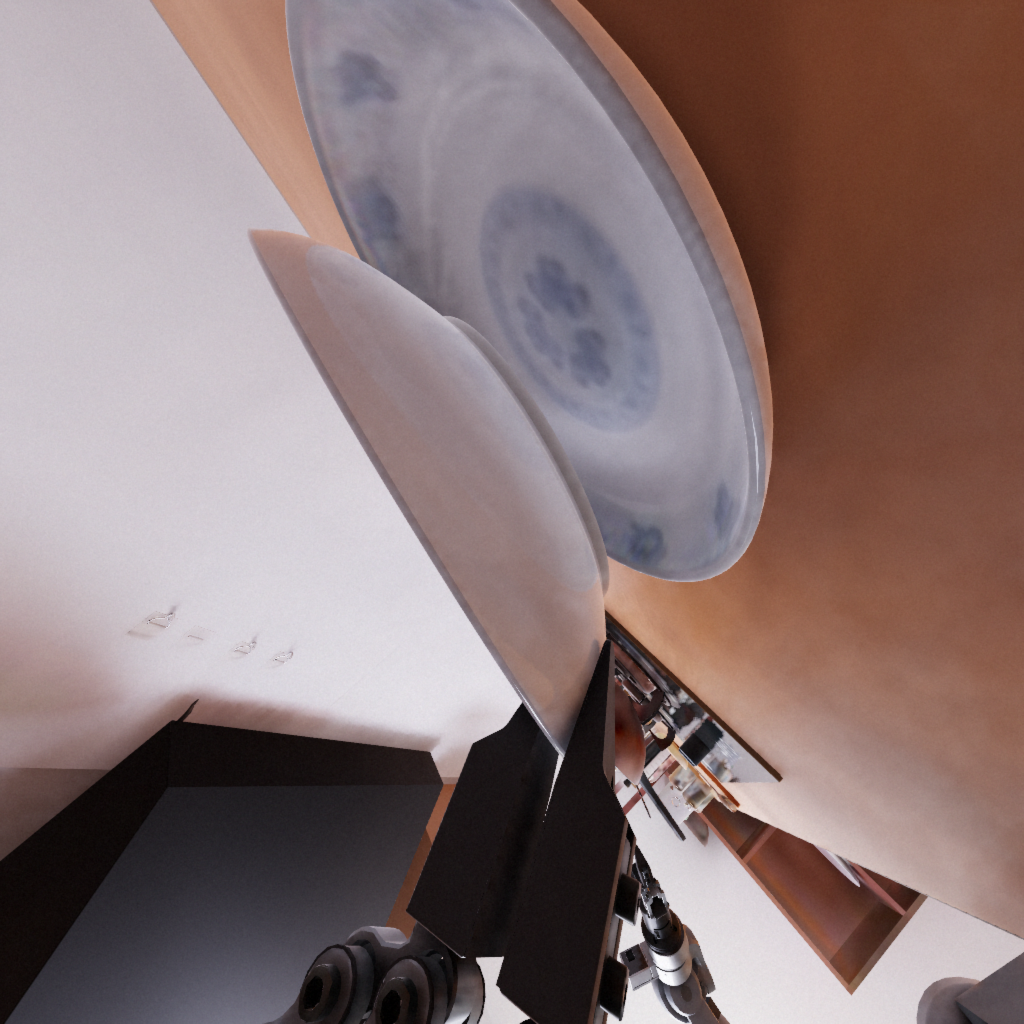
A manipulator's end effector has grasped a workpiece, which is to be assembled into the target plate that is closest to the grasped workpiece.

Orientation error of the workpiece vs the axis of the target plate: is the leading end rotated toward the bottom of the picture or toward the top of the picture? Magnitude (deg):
10 deg down
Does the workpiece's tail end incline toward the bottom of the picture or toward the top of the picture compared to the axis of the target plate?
Up
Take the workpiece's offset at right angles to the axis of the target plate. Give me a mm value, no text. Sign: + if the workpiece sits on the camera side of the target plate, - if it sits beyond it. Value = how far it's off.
-14.3
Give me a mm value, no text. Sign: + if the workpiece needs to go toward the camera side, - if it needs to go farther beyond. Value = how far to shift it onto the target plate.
14.3
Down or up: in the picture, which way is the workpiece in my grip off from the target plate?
down
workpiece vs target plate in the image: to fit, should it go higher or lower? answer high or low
high
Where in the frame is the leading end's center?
(514, 470)
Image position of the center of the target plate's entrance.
(498, 385)
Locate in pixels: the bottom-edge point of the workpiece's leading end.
(582, 592)
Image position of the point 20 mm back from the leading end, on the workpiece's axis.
(474, 493)
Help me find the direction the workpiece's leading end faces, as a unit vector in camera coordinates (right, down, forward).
[0.85, -0.51, 0.16]
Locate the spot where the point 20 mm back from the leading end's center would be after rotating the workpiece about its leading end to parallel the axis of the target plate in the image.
(479, 499)
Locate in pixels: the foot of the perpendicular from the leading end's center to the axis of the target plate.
(473, 406)
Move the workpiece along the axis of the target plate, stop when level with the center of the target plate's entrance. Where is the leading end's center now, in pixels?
(536, 451)
